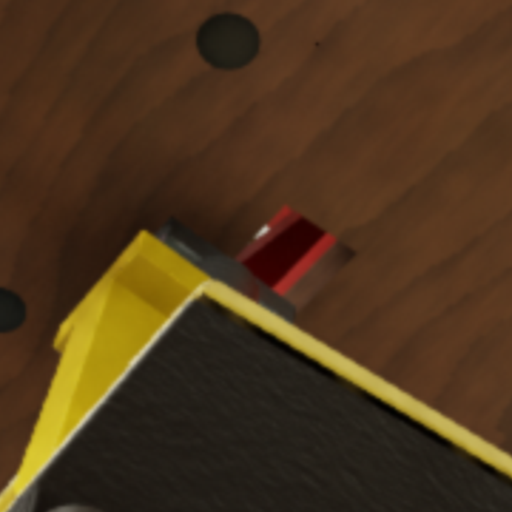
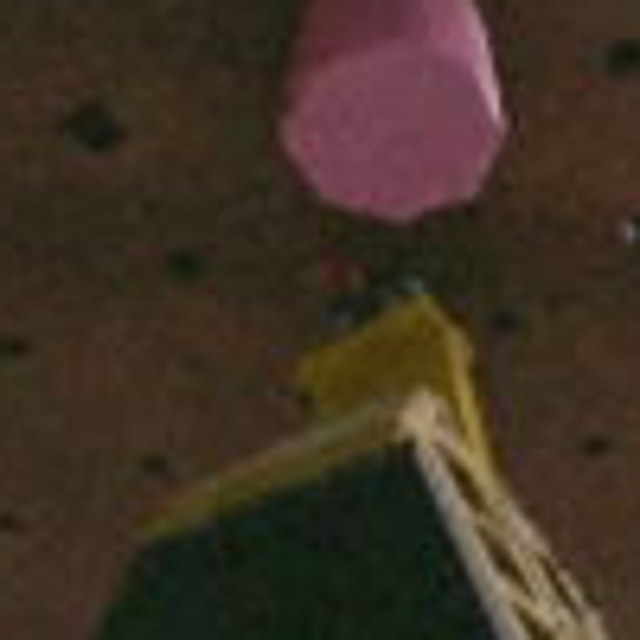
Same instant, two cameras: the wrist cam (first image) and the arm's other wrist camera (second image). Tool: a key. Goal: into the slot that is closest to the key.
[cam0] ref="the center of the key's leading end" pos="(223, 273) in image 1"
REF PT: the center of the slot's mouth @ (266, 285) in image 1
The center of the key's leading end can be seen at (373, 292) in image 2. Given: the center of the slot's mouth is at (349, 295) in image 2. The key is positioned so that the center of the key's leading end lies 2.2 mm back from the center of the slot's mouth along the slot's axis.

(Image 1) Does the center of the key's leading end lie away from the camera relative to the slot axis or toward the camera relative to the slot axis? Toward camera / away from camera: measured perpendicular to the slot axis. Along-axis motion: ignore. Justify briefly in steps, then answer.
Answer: Image 1: leading end at (223, 273), slot at (266, 285)
Image 2: leading end at (373, 292), slot at (349, 295)
Let g be the gap along the axis, d the offset away from image 1's camera, and s the offset to the right in image 1
s ≈ -4.4 mm
In image 1 it looks -1.0 mm out along the axis: 0.59 g + 0.81 d + 0.01 s = -1.0
In image 2 it looks -0.8 mm out along the axis: 0.69 g - 0.25 d + 0.67 s = -0.8
Solving: g = 2.1 mm, d = -2.7 mm
Answer: toward
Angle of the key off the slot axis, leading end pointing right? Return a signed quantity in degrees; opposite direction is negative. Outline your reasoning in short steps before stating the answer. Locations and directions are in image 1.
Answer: Leading end at (223, 273)
10 mm back along its center line: (209, 324)
If it were straight, that would be at (218, 334)
The difference has a component of 9.4 px left
At about 10.33 px/mm, that's 9.4 / 10.33 = 0.9 mm
Its rear end leans asin(0.9 / 10) = 5° that way, so its leading end points right
Answer: 5
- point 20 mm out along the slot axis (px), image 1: (259, 410)
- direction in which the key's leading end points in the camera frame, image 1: [0.16, -0.57, 0.80]
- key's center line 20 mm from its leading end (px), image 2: (386, 377)
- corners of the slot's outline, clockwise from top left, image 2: (299, 271), (342, 251), (398, 318), (355, 335)
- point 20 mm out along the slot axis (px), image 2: (343, 383)
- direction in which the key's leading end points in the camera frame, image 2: [-0.14, -0.58, 0.80]
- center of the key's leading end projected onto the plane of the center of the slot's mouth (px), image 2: (374, 283)
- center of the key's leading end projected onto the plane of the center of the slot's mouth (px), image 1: (224, 261)
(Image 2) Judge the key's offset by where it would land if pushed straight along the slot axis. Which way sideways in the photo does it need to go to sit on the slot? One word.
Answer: left
